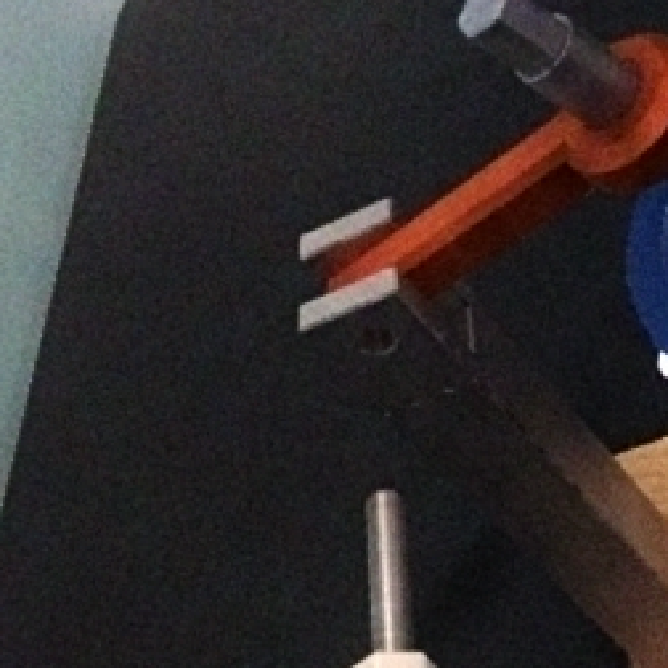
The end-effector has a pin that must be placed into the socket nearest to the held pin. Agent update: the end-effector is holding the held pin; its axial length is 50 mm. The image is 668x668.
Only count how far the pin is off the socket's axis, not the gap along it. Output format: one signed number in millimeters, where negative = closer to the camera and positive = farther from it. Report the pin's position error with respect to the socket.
7.5
